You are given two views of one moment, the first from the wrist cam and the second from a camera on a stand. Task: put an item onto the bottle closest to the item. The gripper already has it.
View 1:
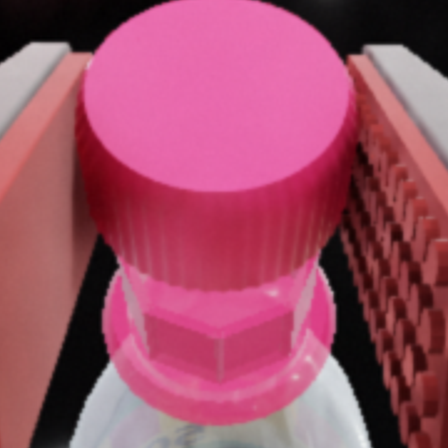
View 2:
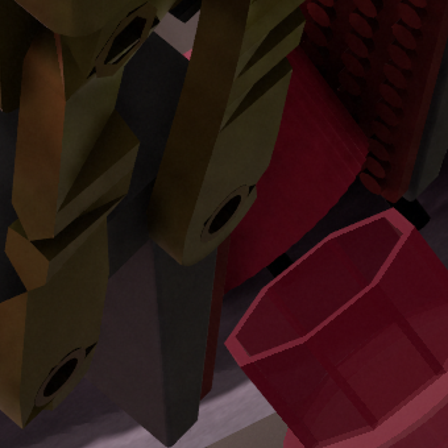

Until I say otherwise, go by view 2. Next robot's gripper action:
Shift the item 0.001 m right and 0.003 m to the near side. Then guide it straight on.
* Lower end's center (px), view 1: (217, 180)
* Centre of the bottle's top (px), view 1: (218, 247)
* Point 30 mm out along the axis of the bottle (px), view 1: (215, 75)
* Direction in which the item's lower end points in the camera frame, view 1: [-0.03, 0.57, 0.82]
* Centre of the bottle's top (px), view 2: (317, 286)
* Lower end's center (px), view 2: (251, 224)
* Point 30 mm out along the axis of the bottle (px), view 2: (143, 63)
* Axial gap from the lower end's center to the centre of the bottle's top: 0.009 m
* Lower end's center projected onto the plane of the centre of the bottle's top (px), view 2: (300, 287)
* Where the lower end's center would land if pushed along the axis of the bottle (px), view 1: (217, 223)
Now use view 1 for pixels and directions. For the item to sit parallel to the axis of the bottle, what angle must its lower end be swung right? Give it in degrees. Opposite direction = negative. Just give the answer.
0
